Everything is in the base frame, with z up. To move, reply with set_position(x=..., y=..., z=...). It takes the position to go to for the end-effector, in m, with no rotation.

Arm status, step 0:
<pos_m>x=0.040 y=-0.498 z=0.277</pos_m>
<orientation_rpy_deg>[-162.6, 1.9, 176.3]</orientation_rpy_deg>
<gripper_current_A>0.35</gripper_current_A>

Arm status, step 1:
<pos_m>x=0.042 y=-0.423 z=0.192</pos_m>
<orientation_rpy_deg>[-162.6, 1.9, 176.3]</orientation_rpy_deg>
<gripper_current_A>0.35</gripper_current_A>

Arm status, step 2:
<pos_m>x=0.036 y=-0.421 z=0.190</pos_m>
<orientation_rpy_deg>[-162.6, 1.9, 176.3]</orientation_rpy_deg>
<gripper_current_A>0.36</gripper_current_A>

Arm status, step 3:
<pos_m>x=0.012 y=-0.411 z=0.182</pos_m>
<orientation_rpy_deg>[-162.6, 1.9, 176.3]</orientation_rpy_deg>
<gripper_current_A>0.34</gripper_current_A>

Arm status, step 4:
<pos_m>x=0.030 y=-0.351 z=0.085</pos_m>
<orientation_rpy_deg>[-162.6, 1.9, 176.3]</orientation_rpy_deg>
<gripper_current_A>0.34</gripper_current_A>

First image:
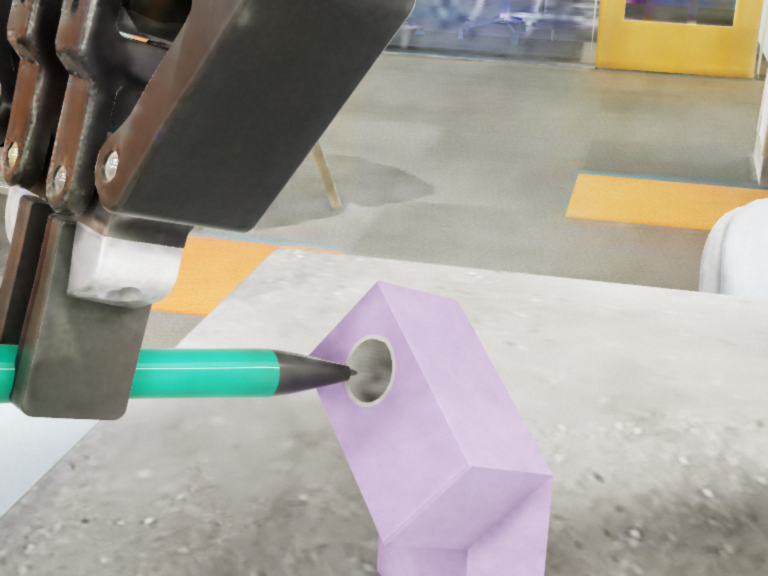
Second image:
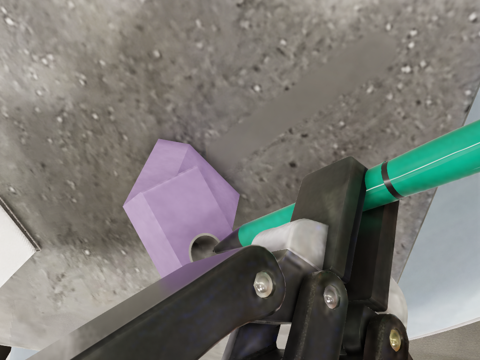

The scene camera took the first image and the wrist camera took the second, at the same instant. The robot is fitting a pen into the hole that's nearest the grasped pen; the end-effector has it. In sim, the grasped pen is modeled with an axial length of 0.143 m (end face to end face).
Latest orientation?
[-162.6, 1.9, 176.3]
